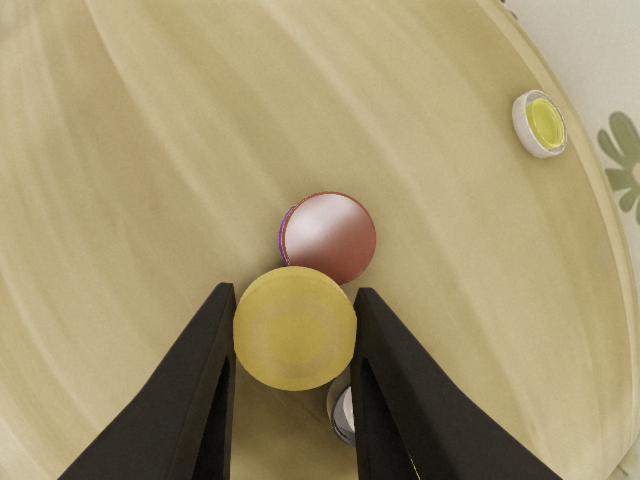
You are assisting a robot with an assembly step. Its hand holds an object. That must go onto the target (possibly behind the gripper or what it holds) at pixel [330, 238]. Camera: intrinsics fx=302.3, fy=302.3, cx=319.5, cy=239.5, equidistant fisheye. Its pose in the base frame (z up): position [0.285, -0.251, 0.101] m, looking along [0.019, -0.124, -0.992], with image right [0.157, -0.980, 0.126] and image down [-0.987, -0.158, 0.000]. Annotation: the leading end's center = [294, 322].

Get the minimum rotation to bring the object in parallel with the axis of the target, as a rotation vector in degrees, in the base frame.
[-1, 6, 0]

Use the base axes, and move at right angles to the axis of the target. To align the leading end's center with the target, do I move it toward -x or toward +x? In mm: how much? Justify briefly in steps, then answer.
Move to the right ≈ 11.6 mm, along [0.16, -0.99, 0.00]
Move toward the bottom of the picture ≈ -21.2 mm, along [-0.99, -0.16, 0.00]
x: 11.6 × 0.16 + -21.2 × -0.99 = 22.8 mm
So: +x, 22.8 mm

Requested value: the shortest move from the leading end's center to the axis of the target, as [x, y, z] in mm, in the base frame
[22.8, -8.1, 0.0]

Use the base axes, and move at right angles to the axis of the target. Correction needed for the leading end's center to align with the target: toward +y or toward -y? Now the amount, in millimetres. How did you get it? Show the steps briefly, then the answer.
Move to the right ≈ 11.6 mm, along [0.16, -0.99, 0.00]
Move toward the bottom of the picture ≈ -21.2 mm, along [-0.99, -0.16, 0.00]
y: 11.6 × -0.99 + -21.2 × -0.16 = -8.1 mm
So: -y, 8.1 mm

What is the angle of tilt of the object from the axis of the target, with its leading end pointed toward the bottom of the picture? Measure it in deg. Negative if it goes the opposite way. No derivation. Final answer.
-6

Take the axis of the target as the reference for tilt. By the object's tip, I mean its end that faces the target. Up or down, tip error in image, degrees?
Up 6°

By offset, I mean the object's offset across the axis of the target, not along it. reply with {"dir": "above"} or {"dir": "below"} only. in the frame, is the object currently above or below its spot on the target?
{"dir": "below"}

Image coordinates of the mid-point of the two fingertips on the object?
[295, 302]

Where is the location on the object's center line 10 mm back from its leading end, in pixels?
[295, 338]

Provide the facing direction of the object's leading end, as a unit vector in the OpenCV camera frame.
[-0.12, -0.11, 0.99]

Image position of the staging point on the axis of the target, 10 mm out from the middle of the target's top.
[336, 238]

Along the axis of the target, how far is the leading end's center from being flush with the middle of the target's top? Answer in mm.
Hard to tell when looking along the axis: probably 6 to 17 mm. A look from the side would help.

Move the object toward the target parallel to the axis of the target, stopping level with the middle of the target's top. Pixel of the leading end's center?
[292, 309]
